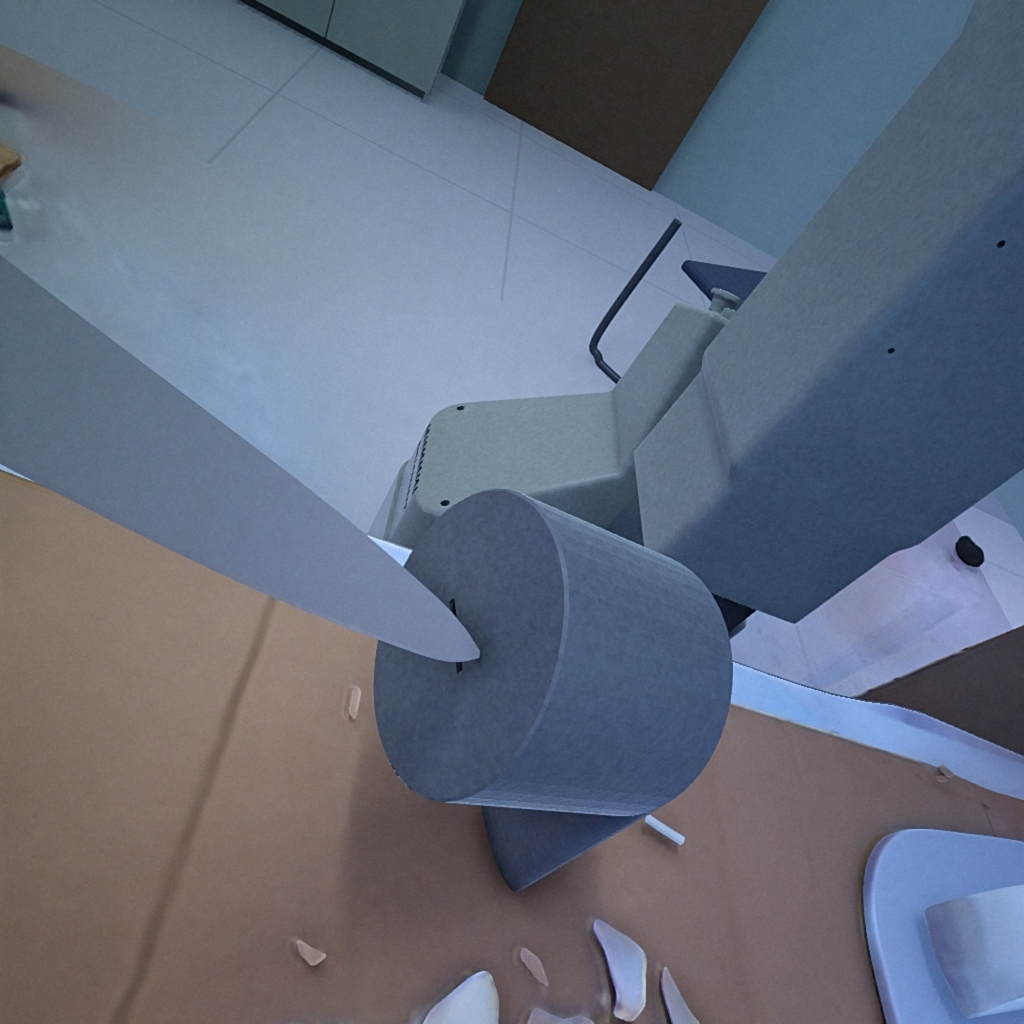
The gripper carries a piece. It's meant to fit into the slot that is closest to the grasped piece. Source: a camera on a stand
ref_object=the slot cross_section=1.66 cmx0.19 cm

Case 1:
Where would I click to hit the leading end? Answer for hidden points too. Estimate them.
(477, 654)

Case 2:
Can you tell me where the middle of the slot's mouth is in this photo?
(455, 634)

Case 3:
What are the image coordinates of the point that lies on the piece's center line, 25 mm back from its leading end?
(402, 605)

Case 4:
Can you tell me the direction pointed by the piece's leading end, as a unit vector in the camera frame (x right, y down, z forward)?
[0.47, 0.47, 0.75]

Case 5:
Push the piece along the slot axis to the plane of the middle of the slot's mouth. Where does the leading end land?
(479, 654)

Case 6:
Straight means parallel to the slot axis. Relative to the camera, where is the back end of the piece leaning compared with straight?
Toward the camera

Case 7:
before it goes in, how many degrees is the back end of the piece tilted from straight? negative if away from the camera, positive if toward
+18°

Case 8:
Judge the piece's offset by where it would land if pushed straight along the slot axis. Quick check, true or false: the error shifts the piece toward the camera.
True

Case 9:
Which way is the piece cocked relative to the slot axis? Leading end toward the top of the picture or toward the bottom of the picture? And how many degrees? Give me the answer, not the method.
11 degrees down

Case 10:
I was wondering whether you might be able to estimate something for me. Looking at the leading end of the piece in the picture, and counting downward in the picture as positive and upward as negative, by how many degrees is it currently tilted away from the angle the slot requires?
+11°
